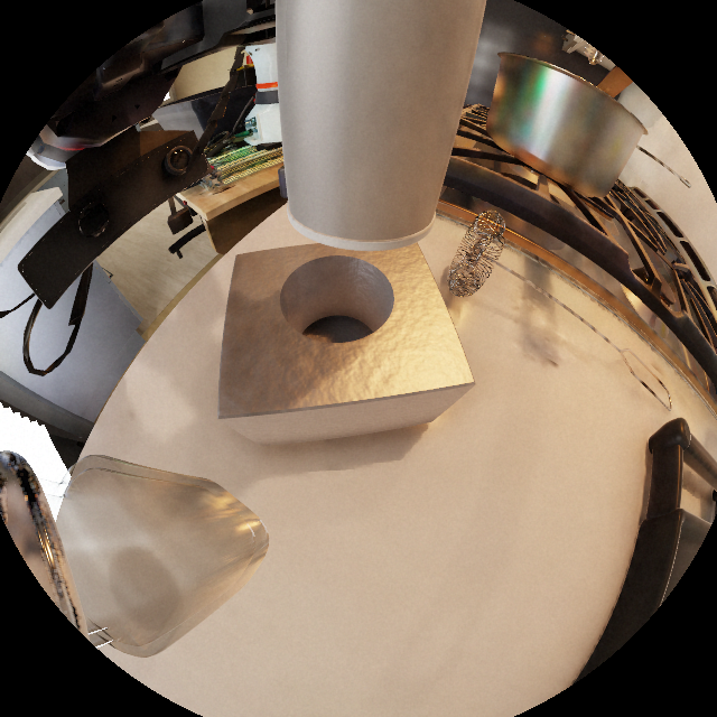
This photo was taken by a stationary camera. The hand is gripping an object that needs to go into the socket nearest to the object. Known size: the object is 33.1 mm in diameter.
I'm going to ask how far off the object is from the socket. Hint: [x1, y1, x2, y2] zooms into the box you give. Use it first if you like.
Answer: [130, 60, 550, 480]
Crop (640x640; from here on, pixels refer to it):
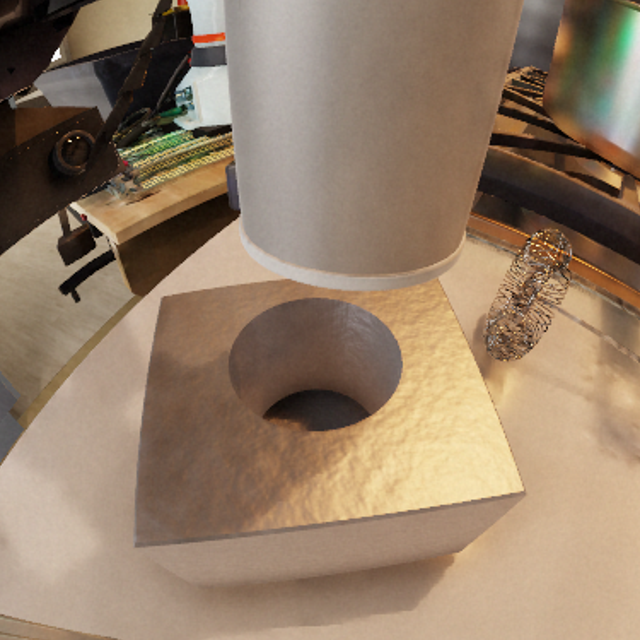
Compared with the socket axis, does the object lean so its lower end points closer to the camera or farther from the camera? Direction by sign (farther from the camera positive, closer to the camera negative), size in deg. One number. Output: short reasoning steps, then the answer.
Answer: If it were straight, the object would be seen about 60° from end-on
It's seen about 60° from end-on
Its upper end leans 60 - 60 = 0°
Answer: 0
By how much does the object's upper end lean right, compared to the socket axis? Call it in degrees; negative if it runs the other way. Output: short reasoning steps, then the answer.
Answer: Lower end at (352, 224)
20 mm back along its center line: (362, 95)
If it were straight, that would be at (363, 96)
The difference has a component of 0.3 px left
At about 8.3 px/mm, that's 0.3 / 8.3 = 0.0 mm
Its upper end leans asin(0.0 / 20) = 0° that way
Answer: 0
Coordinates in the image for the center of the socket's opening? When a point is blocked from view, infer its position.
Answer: (315, 355)
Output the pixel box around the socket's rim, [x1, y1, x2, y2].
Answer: [228, 298, 402, 431]
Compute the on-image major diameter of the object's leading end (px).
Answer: 223
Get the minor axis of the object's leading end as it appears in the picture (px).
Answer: 111
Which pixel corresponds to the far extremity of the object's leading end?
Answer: (351, 181)
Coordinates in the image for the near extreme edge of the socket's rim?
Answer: (311, 431)
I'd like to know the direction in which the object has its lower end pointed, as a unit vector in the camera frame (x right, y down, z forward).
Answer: [-0.05, 0.47, 0.88]
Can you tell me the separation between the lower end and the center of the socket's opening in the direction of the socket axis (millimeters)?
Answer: 30.8
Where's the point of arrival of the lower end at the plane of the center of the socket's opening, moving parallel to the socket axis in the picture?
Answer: (342, 357)
